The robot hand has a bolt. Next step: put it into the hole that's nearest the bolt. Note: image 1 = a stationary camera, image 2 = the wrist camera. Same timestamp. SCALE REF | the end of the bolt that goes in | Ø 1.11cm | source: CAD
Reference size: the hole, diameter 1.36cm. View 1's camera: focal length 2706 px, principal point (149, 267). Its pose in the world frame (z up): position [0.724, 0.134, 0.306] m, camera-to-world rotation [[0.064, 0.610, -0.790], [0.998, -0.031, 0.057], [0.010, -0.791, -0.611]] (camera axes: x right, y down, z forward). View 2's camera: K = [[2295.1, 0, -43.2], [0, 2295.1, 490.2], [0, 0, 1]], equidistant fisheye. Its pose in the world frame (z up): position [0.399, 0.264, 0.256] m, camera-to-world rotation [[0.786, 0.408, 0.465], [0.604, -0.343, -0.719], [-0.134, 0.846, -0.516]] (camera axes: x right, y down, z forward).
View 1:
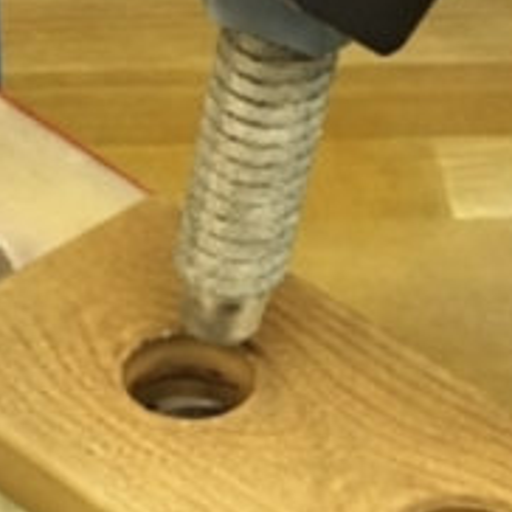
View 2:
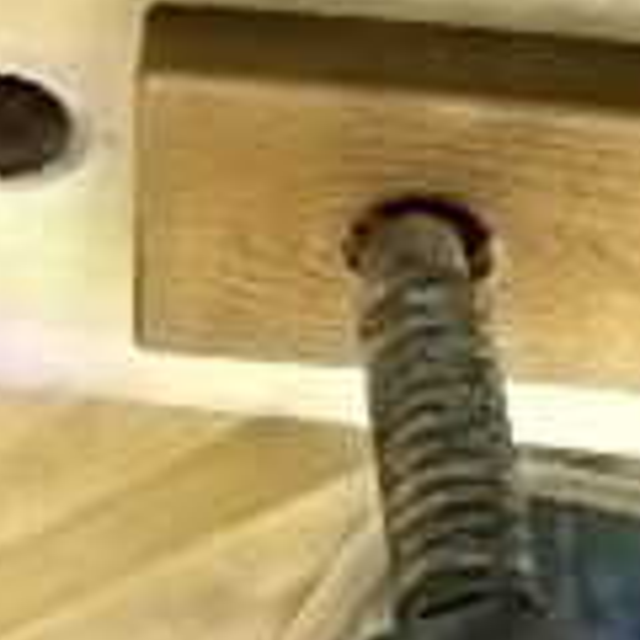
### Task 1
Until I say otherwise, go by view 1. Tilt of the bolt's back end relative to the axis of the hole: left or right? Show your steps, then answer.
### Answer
Leading end at (217, 320)
30 mm back along its center line: (267, 89)
If it were straight, that would be at (226, 73)
The difference has a component of 42.0 px right
At about 10.57 px/mm, that's 42.0 / 10.57 = 4.0 mm
Its back end leans asin(4.0 / 30) = 8° that way, so its leading end points left
Answer: right

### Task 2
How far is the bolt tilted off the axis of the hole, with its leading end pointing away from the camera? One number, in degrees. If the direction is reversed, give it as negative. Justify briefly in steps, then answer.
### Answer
If it were straight, the bolt would be seen about 51° from end-on
It's seen about 48° from end-on
Its back end leans 51 - 48 = 3° toward the camera, so its leading end points away from the camera
Answer: +3

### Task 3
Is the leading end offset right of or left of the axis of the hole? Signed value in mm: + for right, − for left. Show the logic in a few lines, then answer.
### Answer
Leading end at (217, 320), hole at (189, 373)
Gap along the axis ≈ 3.3 mm
Pushed straight in, it lands at (217, 345)
Its miss has a component of 26.5 px right
Scale that way ≈ 9.83 px/mm
Offset = 26.5 / 9.83 = 2.7 mm
Answer: +2.7

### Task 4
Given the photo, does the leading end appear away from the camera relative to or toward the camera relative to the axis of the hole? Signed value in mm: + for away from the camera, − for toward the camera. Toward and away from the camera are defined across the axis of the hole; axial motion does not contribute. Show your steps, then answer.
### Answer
View 1: leading end at (217, 320), hole at (189, 373)
View 2: leading end at (410, 241), hole at (419, 250)
Let g be the gap along the axis, d the offset away from view 1's camera, and s the offset to the right in view 1
s ≈ 2.7 mm
In view 1 it looks 5.5 mm out along the axis: 0.77 g + 0.64 d = 5.5
In view 2 it looks -0.7 mm out along the axis: 0.79 g - 0.49 d - 0.38 s = -0.7
Solving: g = 3.3 mm, d = 4.6 mm
Answer: +4.6
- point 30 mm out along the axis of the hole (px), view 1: (195, 129)
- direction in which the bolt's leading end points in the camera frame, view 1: [-0.14, 0.74, 0.66]
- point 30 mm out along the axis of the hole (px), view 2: (410, 543)
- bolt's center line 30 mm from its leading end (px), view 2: (456, 536)
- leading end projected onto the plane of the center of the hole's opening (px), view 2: (411, 211)

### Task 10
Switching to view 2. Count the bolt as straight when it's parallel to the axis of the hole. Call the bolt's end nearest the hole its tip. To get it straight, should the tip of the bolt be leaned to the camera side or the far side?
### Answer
Lean it 2° to the camera side.

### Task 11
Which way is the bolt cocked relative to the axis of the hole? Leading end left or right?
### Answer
left
